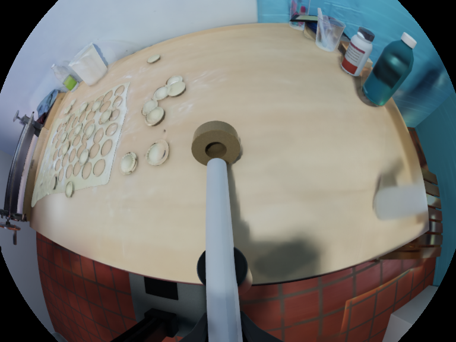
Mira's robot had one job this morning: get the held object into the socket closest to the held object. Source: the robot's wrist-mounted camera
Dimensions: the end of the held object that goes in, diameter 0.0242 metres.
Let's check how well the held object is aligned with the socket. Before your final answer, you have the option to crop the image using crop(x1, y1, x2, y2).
crop(150, 110, 270, 230)
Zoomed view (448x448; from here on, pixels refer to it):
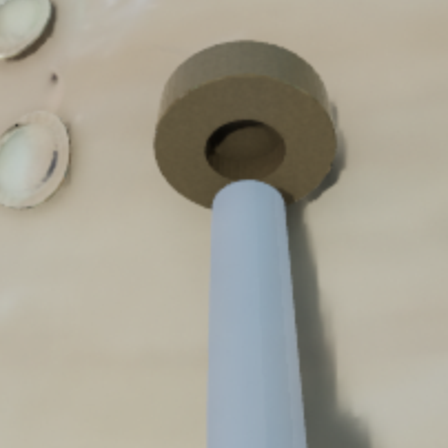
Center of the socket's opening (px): [245, 151]
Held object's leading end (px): [248, 207]
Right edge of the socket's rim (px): [285, 150]
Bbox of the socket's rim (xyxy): [204, 119, 285, 181]
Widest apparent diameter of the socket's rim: 81 px
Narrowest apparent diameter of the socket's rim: 61 px
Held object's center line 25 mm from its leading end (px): [249, 262]
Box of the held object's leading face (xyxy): [212, 179, 284, 233]
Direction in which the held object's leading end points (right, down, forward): [-0.07, -0.69, 0.72]
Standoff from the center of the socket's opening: 24 mm
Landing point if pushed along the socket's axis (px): [247, 161]
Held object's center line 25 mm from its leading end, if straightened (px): [250, 265]
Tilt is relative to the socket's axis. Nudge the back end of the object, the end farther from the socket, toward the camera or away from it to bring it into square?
Away from it
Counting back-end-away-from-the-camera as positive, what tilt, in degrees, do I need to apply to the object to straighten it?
4 degrees
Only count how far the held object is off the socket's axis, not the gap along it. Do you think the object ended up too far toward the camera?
No
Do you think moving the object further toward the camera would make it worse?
No
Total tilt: 4°
